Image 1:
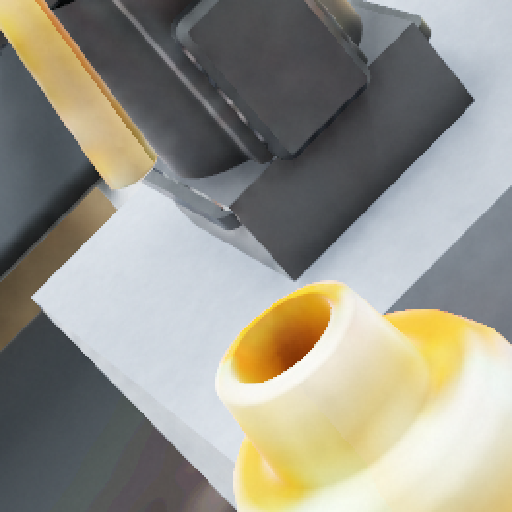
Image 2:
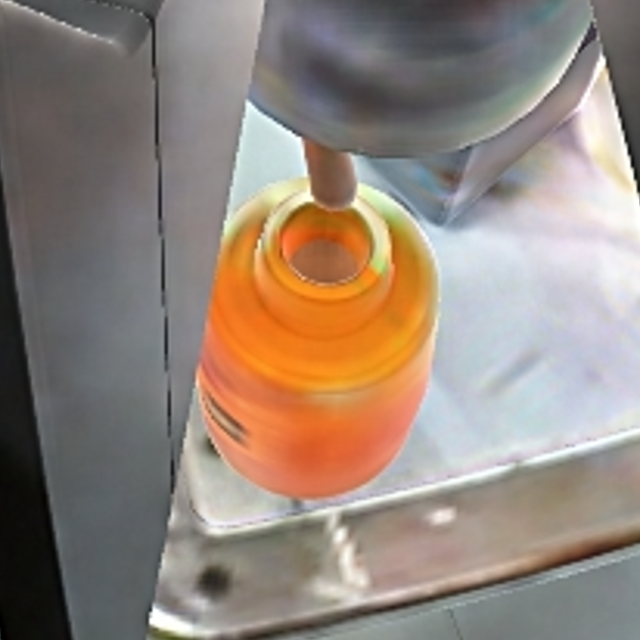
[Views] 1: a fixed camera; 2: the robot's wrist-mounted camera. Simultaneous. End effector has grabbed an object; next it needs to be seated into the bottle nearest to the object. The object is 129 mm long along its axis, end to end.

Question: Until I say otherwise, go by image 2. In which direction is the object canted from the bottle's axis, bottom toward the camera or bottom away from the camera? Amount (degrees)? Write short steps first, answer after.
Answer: If it were straight, the object would be seen about 23° from end-on
It's seen about 15° from end-on
Its upper end leans 23 - 15 = 8° toward the camera, so its bottom points away from the camera
Final answer: Away, 8°

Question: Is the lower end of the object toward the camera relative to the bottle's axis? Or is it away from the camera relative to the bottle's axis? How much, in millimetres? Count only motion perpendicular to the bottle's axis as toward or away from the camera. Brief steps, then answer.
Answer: Image 2: bottom at (333, 190), bottle at (326, 241)
Image 1: bottom at (138, 176), bottle at (280, 339)
Let g be the gap along the axis, d the offset away from image 2's camera, and s the offset to the right in image 2
s ≈ 0.1 mm
In image 2 it looks 7.6 mm out along the axis: 0.37 g + 0.93 d = 7.6
In image 1 it looks 25.2 mm out along the axis: 0.88 g - 0.46 d + 0.12 s = 25.2
Solving: g = 27.2 mm, d = -2.7 mm
Final answer: Toward, 2.7 mm

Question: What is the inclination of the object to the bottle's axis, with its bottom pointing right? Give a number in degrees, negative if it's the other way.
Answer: -1
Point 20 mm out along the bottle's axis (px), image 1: (179, 227)
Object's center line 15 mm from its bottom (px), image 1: (55, 81)
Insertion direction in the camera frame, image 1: [0.64, 0.65, 0.41]
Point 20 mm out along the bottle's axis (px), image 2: (332, 193)
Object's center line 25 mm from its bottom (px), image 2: (342, 143)
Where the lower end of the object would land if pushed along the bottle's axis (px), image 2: (325, 256)
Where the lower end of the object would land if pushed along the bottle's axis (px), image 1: (276, 329)

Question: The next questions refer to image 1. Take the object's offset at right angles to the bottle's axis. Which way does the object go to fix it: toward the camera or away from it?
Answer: Toward the camera, 2.6 mm.
